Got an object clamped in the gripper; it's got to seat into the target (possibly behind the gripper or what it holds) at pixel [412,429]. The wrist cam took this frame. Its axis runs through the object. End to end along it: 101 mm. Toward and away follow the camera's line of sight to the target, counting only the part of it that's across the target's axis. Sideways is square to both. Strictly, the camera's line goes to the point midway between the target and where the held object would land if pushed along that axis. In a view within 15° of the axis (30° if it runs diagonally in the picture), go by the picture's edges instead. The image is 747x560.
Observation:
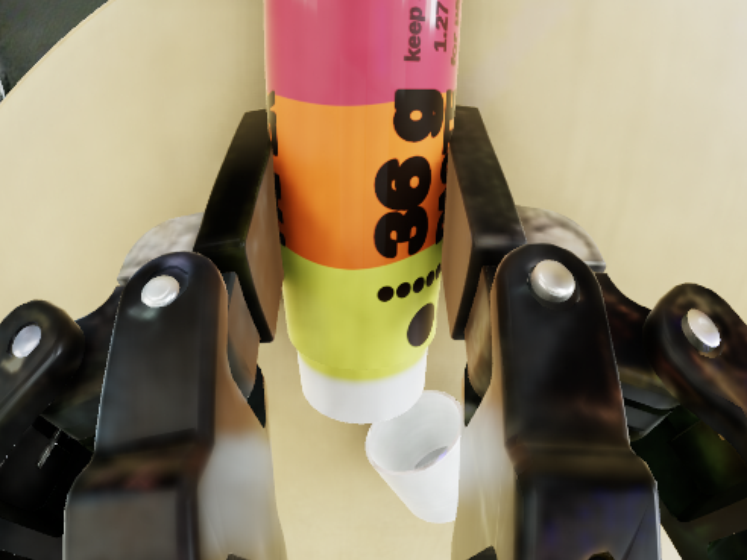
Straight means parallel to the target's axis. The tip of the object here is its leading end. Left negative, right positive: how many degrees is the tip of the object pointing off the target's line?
-24.5°
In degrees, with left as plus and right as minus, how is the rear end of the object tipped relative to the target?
-24.5°
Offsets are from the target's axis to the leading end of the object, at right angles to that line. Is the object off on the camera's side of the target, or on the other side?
the camera's side
